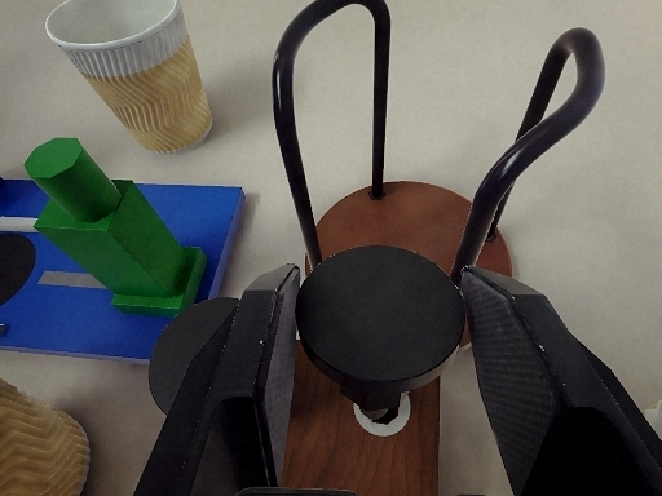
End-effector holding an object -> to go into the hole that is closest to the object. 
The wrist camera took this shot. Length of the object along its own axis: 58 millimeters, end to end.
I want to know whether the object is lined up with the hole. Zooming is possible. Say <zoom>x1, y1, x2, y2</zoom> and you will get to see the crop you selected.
<zoom>330, 330, 460, 460</zoom>
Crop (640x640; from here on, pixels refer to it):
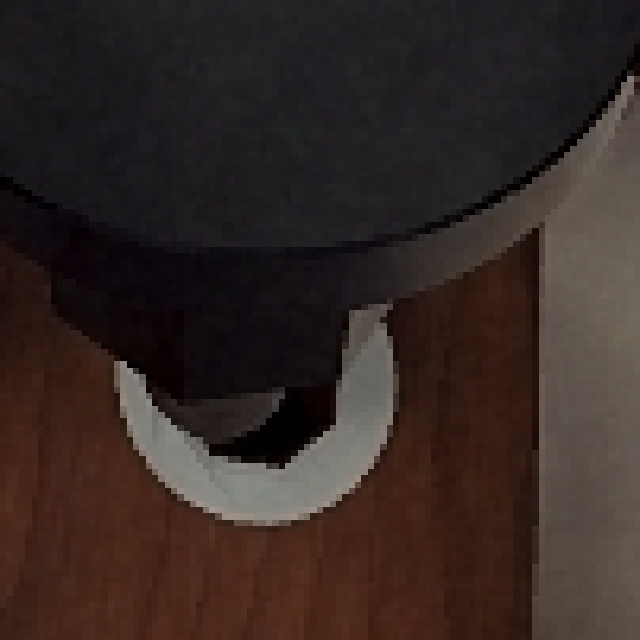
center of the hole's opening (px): (255, 372)
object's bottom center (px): (213, 390)
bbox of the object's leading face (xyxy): [153, 332, 273, 450]
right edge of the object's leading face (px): (273, 389)
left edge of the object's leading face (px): (153, 390)
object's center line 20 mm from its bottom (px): (220, 249)
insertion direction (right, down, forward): [0.09, 0.54, 0.84]
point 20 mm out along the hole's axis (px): (260, 306)
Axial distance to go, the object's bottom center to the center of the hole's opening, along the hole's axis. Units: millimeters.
Hard to tell when looking along the axis: about 0 to 14 mm. A side view would help.
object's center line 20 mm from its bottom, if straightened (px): (212, 322)
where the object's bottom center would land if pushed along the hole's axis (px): (213, 409)
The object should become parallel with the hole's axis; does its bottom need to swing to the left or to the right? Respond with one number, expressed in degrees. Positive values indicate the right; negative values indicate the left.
+2
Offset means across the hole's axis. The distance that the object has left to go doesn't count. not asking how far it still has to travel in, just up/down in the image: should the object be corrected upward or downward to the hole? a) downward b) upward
b
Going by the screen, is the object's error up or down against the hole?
The error is down on the screen.
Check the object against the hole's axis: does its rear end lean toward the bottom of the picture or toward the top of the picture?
up
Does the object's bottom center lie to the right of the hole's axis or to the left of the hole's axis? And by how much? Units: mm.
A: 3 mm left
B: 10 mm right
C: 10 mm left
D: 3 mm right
A
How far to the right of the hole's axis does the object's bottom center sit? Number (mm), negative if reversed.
-3
